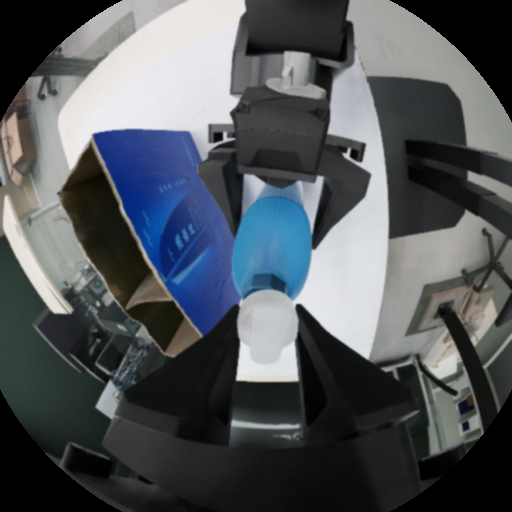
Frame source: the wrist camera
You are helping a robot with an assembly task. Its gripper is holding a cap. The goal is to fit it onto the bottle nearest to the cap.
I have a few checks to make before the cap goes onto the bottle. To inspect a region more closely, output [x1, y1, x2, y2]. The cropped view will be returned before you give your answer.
[220, 280, 340, 400]
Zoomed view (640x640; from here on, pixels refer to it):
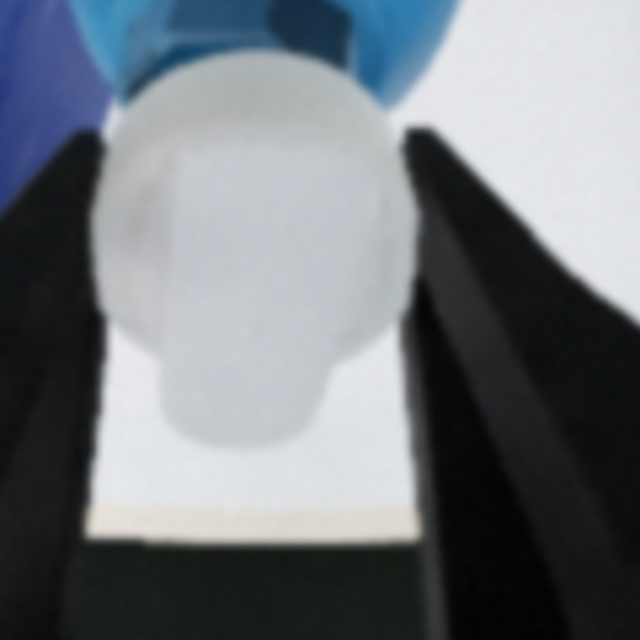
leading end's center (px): (253, 181)
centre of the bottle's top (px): (234, 120)
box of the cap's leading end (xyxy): [103, 49, 402, 294]
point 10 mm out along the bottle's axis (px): (221, 191)
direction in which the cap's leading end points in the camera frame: [0.04, -0.31, 0.95]
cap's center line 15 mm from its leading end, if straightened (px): (233, 297)
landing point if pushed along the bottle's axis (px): (258, 148)
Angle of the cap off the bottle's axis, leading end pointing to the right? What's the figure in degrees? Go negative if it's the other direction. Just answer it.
-5.5
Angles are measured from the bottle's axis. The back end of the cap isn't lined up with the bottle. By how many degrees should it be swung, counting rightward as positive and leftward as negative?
-5.5°
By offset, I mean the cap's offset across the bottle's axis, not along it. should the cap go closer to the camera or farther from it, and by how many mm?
closer to the camera, 3.6 mm
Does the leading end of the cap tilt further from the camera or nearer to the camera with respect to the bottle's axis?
further
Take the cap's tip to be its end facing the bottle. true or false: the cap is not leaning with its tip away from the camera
false
